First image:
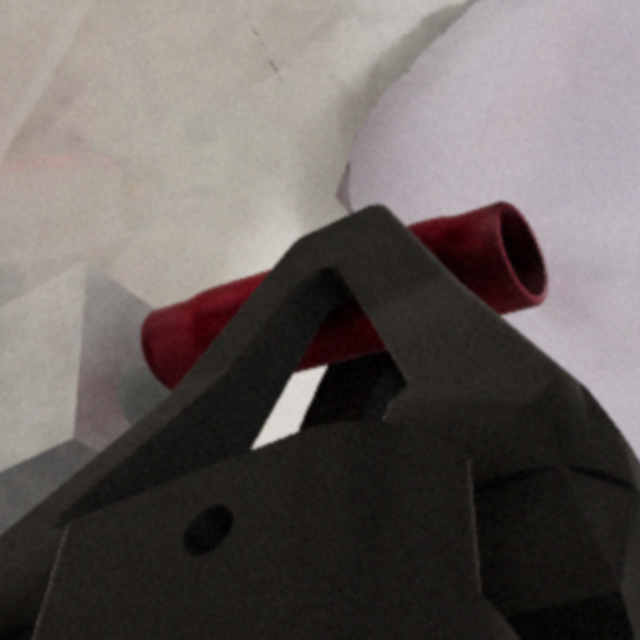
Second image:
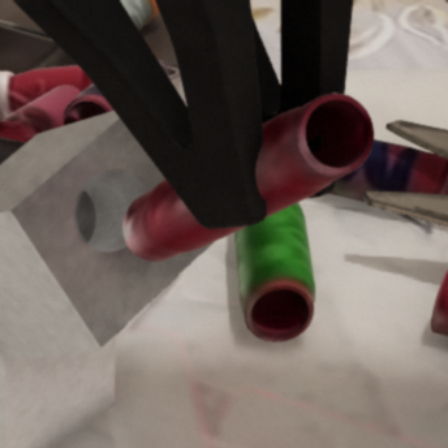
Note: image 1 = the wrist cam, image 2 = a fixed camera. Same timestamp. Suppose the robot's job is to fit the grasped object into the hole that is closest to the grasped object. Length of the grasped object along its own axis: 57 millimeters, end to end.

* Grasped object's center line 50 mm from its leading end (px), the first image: (470, 267)
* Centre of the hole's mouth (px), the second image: (112, 210)
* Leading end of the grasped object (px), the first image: (172, 352)

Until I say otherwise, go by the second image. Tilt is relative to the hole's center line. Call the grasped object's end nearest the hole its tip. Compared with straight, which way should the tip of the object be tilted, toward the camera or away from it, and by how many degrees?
Toward the camera, 5°

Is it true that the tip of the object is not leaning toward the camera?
Yes
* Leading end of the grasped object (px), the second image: (156, 226)
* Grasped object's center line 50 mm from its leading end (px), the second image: (311, 146)
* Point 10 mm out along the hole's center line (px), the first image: (207, 383)

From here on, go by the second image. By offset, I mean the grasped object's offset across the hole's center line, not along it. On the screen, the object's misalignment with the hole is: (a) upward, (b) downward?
(b) downward
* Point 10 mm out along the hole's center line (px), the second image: (144, 203)
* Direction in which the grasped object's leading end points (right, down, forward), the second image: [-0.43, 0.25, 0.87]
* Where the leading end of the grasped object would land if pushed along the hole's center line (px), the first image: (145, 365)
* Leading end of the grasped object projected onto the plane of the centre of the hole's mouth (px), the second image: (138, 230)

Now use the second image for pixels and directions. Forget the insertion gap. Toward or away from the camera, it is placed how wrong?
Too far away from the camera
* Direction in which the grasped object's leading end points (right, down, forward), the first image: [-0.80, 0.28, 0.53]
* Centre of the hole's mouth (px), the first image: (156, 407)
